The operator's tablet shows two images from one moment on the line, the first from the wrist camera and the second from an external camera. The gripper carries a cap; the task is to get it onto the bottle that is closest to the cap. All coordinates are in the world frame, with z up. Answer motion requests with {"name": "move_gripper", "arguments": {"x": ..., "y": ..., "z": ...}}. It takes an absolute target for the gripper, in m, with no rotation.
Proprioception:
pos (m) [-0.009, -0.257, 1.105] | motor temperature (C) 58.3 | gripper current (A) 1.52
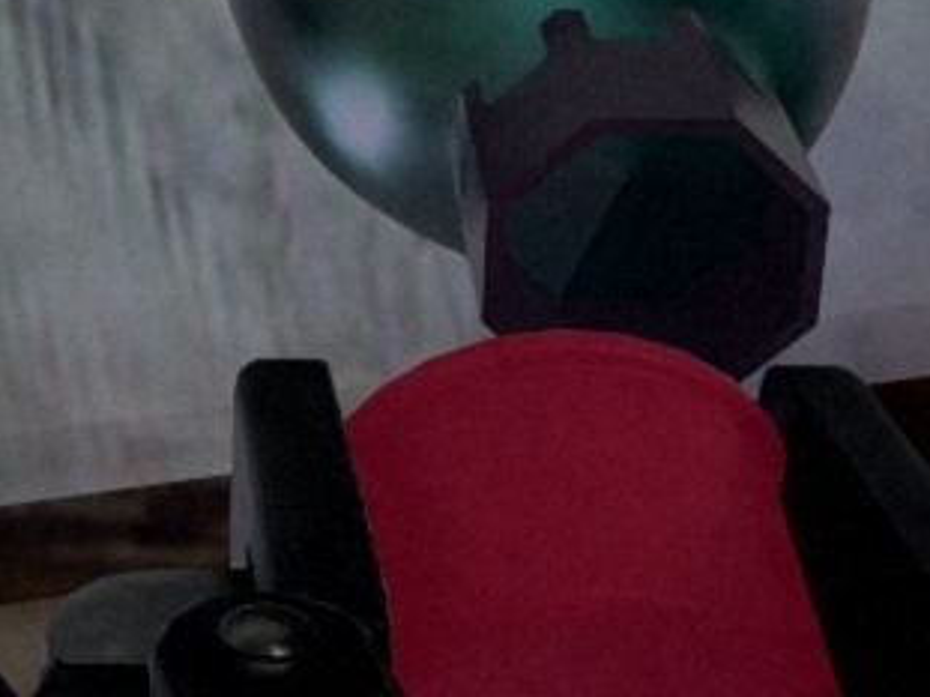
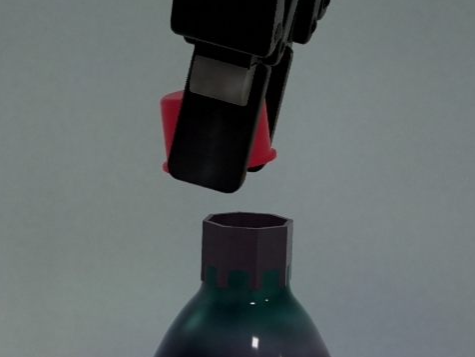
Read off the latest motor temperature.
58.3 C
